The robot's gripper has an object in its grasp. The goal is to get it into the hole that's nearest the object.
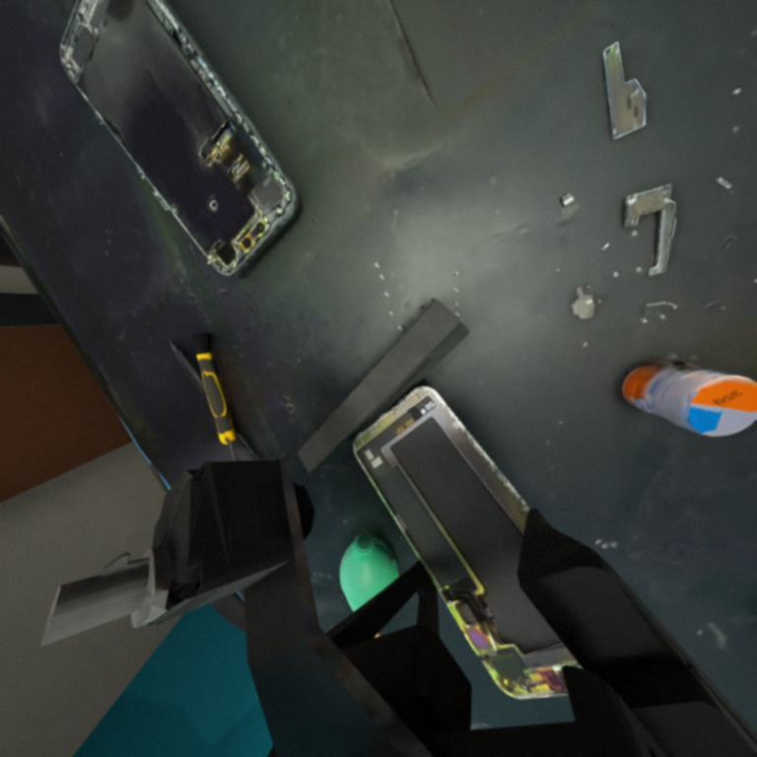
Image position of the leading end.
(383,413)
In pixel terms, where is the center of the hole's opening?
(386,402)
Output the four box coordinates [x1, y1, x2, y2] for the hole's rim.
[346, 357, 432, 440]
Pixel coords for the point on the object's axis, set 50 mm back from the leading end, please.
(428,479)
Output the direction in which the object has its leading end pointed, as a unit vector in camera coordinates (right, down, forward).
[-0.55, -0.78, 0.28]
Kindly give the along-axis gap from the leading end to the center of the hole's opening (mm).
2.1 mm
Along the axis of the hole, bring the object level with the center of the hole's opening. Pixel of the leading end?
(381,410)
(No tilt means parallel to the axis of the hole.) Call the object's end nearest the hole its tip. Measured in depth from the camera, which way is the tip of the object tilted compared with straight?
Toward the camera
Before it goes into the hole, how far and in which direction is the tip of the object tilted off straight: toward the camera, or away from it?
3° toward the camera
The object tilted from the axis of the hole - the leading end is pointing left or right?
right
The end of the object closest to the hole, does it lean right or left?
It leans right.
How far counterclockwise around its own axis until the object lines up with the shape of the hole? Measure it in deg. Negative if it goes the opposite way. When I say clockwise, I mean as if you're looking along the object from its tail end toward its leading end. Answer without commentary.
0
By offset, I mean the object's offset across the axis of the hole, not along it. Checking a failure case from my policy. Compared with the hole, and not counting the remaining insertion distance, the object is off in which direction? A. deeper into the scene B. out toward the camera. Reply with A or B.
A
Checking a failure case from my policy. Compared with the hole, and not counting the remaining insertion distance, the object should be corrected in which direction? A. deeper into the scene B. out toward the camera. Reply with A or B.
B
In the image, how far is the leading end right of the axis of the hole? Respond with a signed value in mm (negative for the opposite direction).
-5.7
